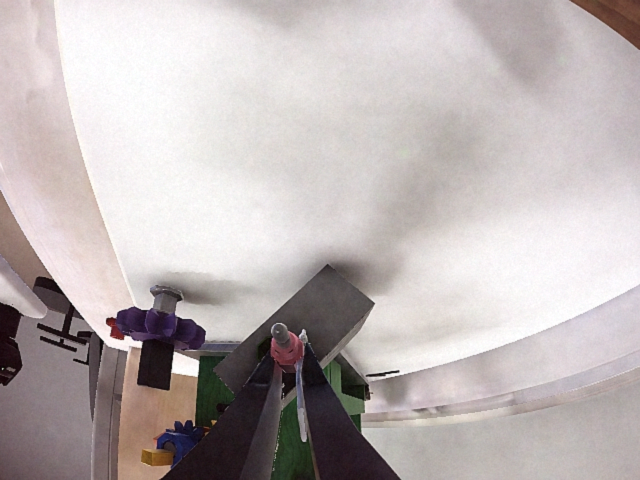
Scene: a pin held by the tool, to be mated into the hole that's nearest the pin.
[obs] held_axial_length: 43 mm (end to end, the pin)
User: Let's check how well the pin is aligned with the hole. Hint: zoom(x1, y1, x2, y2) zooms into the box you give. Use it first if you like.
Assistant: zoom(230, 300, 360, 430)
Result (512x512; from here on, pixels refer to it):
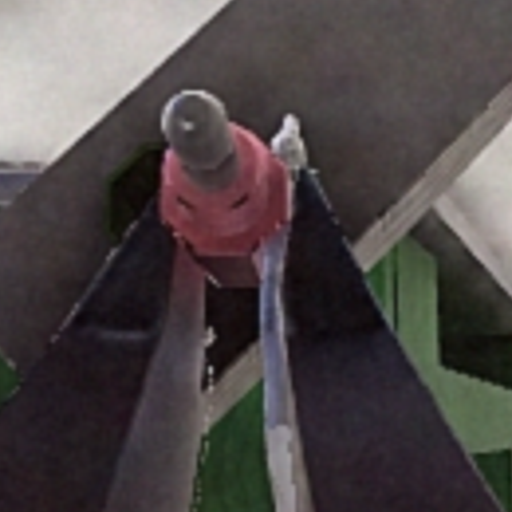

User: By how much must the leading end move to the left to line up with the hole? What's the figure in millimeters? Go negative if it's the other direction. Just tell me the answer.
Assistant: 7

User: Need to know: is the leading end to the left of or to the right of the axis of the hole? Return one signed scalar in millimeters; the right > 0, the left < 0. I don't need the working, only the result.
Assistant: 7

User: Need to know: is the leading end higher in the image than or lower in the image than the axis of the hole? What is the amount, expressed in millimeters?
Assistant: 3 mm lower

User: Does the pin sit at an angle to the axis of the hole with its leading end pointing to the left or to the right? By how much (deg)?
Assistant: 1 deg right

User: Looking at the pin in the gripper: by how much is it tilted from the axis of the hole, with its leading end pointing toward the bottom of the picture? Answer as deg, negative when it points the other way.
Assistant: 0

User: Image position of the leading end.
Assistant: [241, 235]

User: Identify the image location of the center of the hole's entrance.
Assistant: [171, 207]

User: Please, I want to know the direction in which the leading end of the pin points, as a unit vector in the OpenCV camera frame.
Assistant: [-0.01, 0.53, 0.85]

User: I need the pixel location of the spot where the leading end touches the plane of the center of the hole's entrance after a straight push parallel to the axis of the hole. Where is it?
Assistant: [243, 240]
